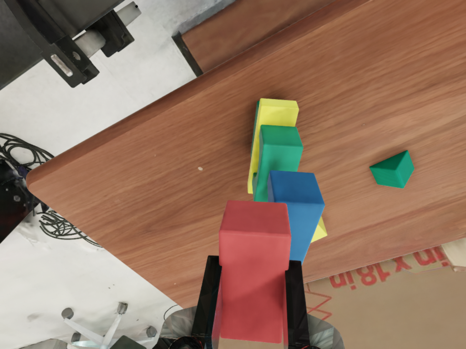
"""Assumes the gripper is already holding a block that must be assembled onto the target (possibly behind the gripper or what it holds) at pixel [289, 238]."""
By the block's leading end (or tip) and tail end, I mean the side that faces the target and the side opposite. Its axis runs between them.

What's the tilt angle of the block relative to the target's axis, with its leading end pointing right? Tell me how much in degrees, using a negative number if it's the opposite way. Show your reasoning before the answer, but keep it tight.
Leading end at (254, 251)
20 mm back along its center line: (253, 277)
If it were straight, that would be at (257, 286)
The difference has a component of 2.5 px left
At about 2.13 px/mm, that's 2.5 / 2.13 = 1.2 mm
Its tail end leans asin(1.2 / 20) = 3° that way, so its leading end points right
Answer: 3
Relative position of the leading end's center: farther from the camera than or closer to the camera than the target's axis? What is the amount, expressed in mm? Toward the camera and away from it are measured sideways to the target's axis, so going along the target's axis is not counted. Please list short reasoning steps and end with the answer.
Leading end at (254, 251), target at (289, 238)
Gap along the axis ≈ 20.9 mm
Pushed straight on, it lands at (252, 222)
Its miss has a component of 21.0 px closer to the camera
Scale that way ≈ 1.1 px/mm
Offset = 21.0 / 1.1 = 19.1 mm
Answer: 19.1 mm closer
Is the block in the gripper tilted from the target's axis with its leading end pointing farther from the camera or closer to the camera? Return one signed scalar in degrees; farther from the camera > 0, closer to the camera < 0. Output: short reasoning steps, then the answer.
If it were straight, the block would be seen about 53° from end-on
It's seen about 36° from end-on
Its tail end leans 53 - 36 = 17° closer to the camera, so its leading end points farther from the camera
Answer: 17
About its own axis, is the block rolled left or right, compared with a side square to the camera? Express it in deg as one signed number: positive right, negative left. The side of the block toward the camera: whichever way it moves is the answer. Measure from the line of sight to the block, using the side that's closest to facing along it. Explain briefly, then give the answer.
Across its leading end, its midline runs from (227, 249) to (283, 253)
Square to the camera, that would run from (227, 249) to (282, 254)
So it's rolled about 1° left
Answer: -1
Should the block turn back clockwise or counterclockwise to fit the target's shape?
clockwise
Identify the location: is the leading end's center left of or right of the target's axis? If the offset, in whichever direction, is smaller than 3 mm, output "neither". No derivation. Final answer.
Left
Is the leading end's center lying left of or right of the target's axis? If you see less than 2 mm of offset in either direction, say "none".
Left
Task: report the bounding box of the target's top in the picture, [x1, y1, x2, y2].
[259, 202, 326, 268]
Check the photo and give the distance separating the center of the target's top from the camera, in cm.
19.2 cm
